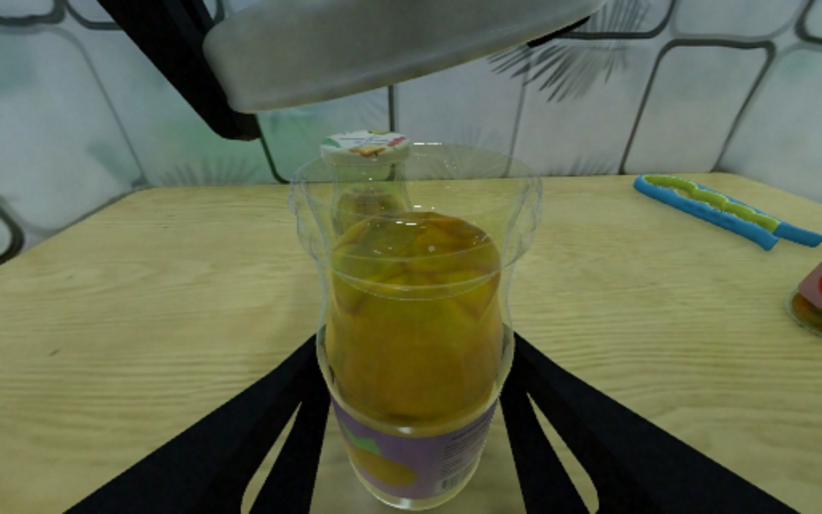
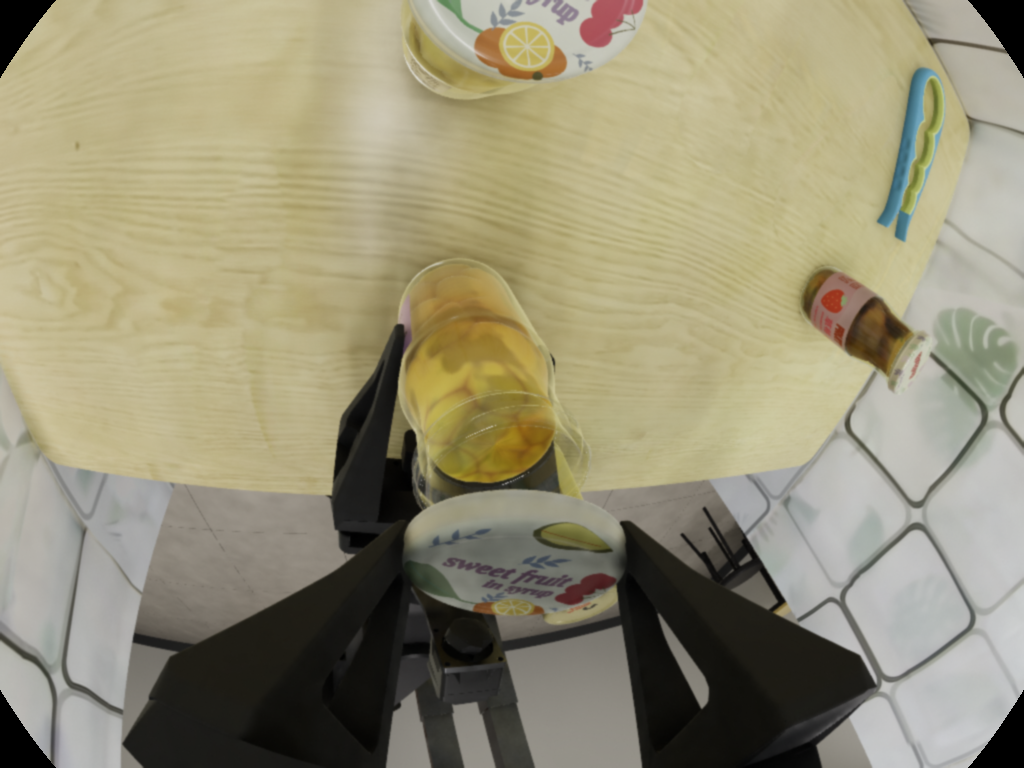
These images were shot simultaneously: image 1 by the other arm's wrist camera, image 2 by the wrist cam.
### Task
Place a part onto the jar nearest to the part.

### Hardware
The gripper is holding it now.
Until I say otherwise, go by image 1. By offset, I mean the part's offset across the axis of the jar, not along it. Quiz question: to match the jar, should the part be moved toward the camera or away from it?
Away from it
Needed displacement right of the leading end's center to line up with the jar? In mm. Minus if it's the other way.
2.4
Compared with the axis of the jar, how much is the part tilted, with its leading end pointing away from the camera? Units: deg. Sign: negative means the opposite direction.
5.2
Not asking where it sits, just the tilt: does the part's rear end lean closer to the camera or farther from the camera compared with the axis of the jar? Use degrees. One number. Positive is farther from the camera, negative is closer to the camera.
-5.2
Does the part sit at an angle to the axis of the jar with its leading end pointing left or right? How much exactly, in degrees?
Right, 13.3°
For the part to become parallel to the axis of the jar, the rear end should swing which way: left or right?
Right
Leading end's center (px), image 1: [403, 52]
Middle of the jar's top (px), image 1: [415, 166]
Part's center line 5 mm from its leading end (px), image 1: [396, 16]
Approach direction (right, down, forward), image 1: [0.00, 0.82, 0.58]
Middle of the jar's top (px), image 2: [507, 489]
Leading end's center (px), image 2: [514, 552]
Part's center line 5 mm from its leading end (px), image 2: [514, 568]
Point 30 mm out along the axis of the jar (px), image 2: [535, 577]
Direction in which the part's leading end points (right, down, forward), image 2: [0.01, -0.62, 0.78]
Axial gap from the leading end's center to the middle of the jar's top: 20.7 mm
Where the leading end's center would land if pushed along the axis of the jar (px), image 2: [498, 494]
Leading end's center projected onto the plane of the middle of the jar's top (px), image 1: [404, 170]
